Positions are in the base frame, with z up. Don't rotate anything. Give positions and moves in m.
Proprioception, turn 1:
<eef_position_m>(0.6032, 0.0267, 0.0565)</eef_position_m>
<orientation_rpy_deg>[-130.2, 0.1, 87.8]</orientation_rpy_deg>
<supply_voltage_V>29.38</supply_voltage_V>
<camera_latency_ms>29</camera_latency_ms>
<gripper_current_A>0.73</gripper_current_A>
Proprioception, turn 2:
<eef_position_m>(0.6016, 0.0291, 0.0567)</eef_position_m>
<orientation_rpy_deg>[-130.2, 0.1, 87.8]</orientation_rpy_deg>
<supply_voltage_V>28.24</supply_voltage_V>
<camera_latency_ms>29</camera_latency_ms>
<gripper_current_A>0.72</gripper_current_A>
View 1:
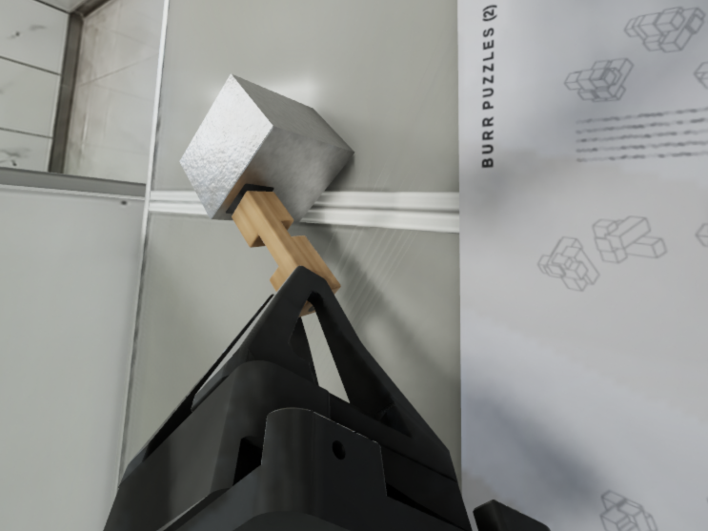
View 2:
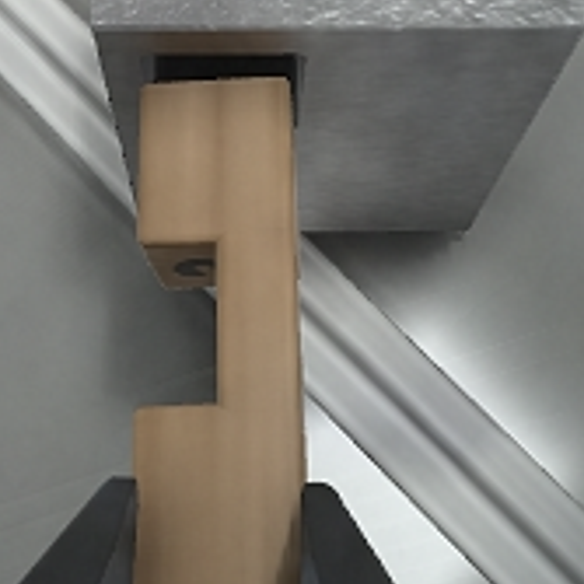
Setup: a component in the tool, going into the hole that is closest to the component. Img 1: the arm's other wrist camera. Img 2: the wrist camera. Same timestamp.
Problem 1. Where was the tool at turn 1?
(0.6032, 0.0267, 0.0565)
